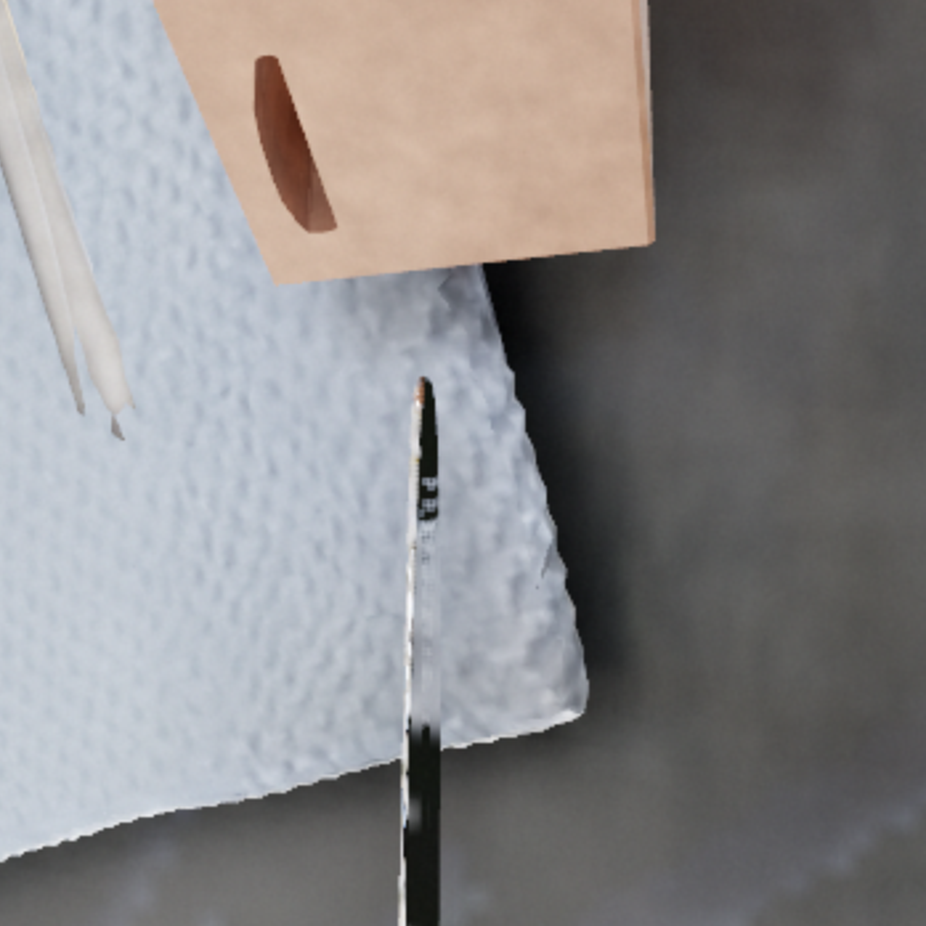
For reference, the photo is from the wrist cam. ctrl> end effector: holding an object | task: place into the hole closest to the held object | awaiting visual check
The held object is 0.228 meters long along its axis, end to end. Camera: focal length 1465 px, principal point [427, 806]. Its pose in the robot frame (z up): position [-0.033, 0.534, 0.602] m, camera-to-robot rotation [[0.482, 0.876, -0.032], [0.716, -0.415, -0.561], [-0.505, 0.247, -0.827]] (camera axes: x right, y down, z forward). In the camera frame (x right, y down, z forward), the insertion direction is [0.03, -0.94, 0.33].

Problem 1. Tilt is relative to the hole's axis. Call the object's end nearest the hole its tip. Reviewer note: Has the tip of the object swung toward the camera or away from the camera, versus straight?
The tip has swung 31° toward the camera.

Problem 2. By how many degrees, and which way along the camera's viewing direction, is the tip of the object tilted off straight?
31° toward the camera

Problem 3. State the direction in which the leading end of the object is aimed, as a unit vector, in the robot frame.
[-0.84, 0.53, -0.08]

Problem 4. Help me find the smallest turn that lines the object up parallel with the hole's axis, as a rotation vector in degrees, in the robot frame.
[-16, -22, 15]

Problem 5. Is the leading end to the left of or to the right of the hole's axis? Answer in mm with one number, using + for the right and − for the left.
12.4

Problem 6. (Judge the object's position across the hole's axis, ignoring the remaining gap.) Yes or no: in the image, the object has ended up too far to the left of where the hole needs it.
No

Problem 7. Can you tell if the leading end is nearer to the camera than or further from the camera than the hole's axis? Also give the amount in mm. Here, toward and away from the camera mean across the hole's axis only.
Further, 17.4 mm

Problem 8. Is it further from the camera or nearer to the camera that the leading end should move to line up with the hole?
Nearer
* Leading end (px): [424, 376]
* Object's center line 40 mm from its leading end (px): [416, 815]
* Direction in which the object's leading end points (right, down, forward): [0.02, -0.98, -0.21]
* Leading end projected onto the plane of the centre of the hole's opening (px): [426, 306]
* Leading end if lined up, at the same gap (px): [281, 228]
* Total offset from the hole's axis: 21.3 mm
